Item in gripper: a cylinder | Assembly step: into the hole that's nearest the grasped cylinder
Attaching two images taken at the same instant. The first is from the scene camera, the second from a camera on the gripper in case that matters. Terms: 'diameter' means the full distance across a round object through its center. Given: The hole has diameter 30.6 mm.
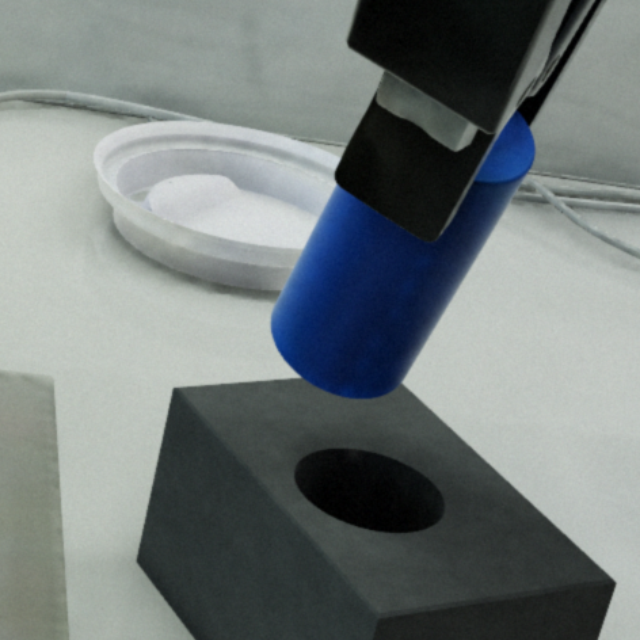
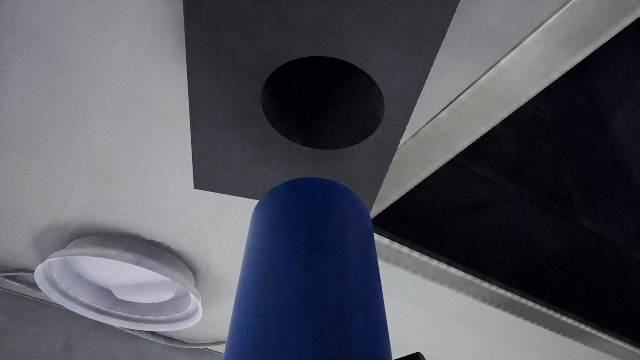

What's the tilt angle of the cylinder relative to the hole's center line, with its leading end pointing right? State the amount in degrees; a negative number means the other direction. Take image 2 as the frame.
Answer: -4

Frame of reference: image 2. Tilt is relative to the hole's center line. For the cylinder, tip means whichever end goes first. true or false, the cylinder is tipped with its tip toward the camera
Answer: false

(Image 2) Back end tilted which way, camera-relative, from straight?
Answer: Toward the camera.

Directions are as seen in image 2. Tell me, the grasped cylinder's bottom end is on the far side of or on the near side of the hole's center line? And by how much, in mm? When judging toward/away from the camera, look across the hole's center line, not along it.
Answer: 17.9 mm to the far side

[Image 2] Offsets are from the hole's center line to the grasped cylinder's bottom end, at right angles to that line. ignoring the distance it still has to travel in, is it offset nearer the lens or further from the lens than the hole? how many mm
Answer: further from the lens, 17.9 mm
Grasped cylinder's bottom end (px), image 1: x=339, y=341
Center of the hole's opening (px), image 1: x=369, y=489
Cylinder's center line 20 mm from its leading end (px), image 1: x=376, y=275
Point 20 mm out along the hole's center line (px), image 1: x=392, y=402
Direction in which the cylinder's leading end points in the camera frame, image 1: [-0.29, 0.67, 0.68]
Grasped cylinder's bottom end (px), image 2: x=310, y=228
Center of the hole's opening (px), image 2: x=322, y=107
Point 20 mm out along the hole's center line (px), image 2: x=313, y=169
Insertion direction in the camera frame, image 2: [0.10, -0.77, 0.62]
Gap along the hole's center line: 23.8 mm
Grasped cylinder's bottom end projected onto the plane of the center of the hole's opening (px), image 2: x=320, y=155
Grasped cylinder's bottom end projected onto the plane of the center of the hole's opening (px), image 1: x=313, y=443

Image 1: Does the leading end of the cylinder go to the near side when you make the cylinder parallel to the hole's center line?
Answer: Yes

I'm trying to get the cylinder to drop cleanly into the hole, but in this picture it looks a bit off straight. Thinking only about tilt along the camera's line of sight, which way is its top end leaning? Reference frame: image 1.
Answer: Toward the camera

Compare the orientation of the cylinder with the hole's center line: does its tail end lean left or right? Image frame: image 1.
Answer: Right

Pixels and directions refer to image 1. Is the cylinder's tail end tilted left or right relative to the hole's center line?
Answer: Right
